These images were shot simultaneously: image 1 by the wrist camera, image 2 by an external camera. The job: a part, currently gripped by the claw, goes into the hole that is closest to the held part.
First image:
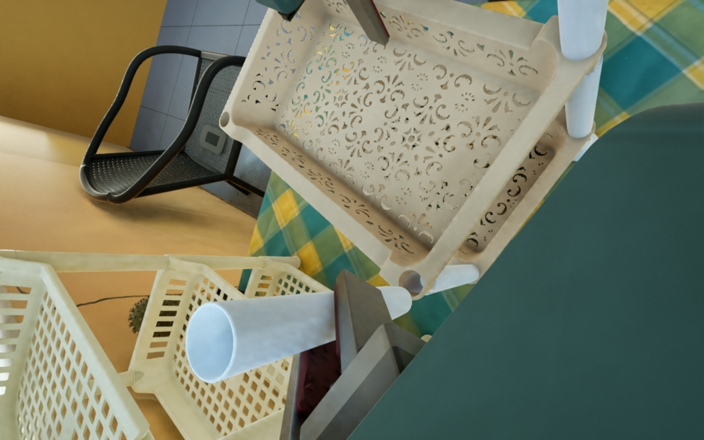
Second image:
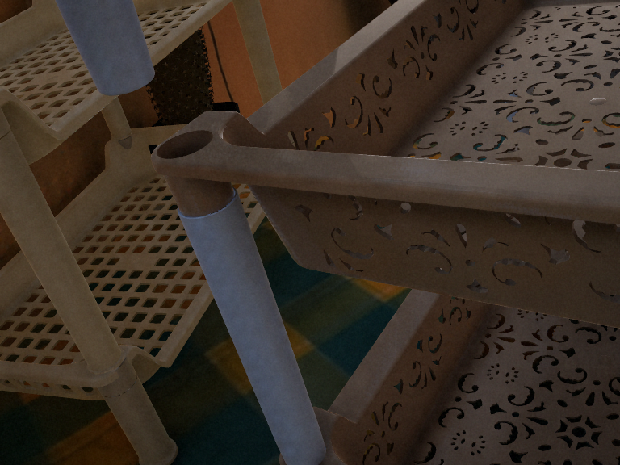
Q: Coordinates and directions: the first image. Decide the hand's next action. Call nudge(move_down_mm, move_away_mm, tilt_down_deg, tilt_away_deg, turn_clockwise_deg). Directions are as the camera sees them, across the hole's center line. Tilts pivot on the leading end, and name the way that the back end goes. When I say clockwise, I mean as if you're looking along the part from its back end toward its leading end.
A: nudge(-8.3, 0.7, 1, 5, 0)
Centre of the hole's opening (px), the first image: [410, 283]
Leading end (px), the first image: [399, 300]
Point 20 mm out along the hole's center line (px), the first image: [396, 285]
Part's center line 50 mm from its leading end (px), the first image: [355, 309]
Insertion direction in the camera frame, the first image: [0.56, 0.10, 0.82]
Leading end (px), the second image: [127, 82]
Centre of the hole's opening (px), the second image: [185, 144]
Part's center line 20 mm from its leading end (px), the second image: [97, 6]
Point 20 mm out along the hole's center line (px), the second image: [159, 76]
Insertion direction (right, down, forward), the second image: [0.24, 0.82, 0.53]
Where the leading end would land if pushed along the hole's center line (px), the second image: [156, 155]
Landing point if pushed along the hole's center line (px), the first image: [414, 296]
